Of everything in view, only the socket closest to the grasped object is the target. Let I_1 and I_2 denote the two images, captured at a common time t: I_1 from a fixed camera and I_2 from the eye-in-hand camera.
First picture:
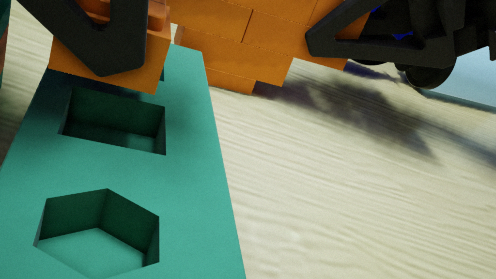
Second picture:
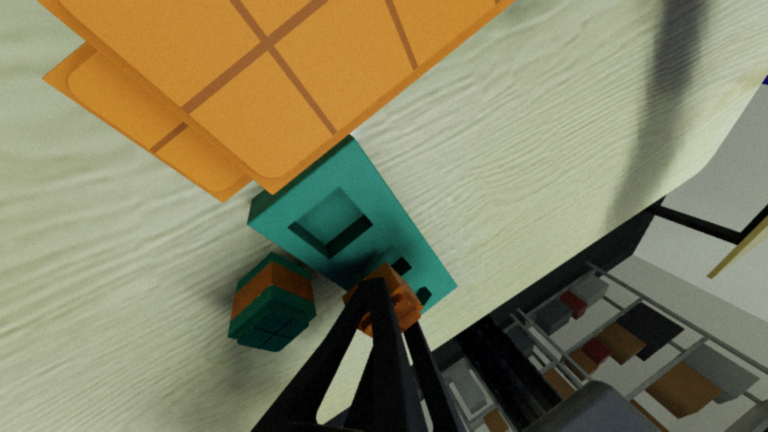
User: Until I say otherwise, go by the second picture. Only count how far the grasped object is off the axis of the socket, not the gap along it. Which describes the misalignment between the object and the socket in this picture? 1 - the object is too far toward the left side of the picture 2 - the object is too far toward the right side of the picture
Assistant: 1
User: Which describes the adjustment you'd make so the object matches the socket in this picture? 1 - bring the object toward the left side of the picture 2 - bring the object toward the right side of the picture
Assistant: 2
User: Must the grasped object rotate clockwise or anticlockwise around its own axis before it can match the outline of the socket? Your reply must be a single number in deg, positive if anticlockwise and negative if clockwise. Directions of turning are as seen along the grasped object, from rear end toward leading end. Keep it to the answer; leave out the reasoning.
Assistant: 0
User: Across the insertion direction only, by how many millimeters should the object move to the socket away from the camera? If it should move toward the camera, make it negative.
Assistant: +6.5 mm
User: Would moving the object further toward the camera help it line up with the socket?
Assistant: No
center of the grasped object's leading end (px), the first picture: [107, 61]
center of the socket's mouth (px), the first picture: [117, 118]
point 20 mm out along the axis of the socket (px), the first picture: [130, 65]
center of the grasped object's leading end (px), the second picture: [377, 290]
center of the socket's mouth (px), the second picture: [383, 271]
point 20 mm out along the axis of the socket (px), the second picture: [395, 293]
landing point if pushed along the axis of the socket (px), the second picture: [369, 272]
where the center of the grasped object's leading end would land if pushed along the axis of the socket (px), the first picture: [98, 102]
